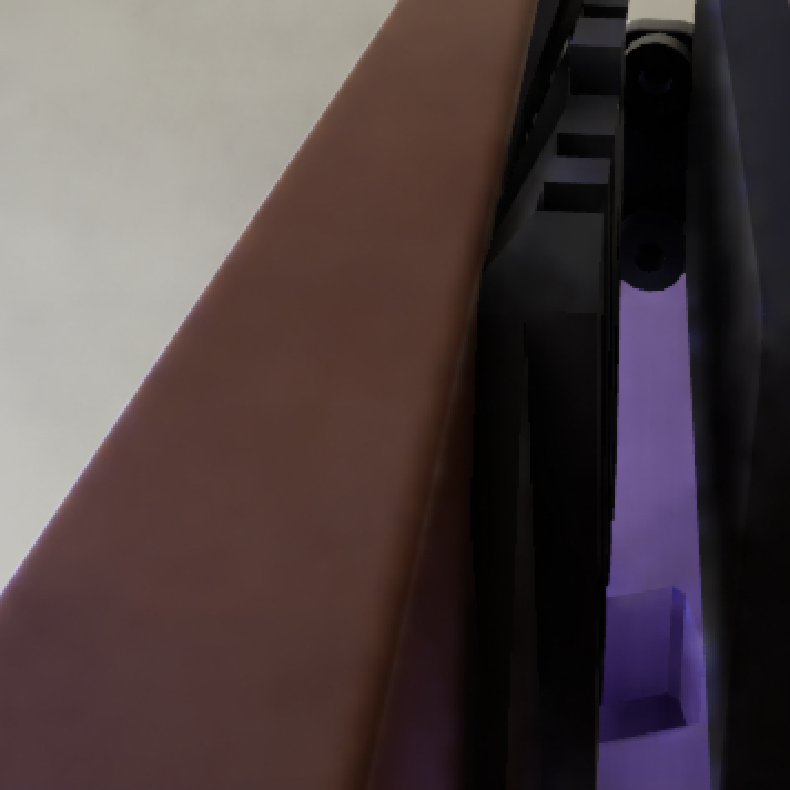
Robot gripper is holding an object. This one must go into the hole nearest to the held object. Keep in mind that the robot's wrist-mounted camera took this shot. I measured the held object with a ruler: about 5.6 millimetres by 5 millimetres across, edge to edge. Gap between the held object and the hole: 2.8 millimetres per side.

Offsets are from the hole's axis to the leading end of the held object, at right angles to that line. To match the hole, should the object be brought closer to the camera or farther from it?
Closer

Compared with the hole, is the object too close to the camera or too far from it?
Too far

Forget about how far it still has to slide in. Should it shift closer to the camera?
Yes

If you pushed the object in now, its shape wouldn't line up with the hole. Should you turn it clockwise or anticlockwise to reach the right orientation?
Turn it anticlockwise.

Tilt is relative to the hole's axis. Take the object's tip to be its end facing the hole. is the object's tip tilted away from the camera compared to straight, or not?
no

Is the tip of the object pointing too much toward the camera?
Yes

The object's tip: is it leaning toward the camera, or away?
toward

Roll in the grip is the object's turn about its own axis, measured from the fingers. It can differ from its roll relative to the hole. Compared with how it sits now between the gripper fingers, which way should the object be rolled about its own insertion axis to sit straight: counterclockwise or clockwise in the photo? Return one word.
counterclockwise

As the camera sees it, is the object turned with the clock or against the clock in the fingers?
with

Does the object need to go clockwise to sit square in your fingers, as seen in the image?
No
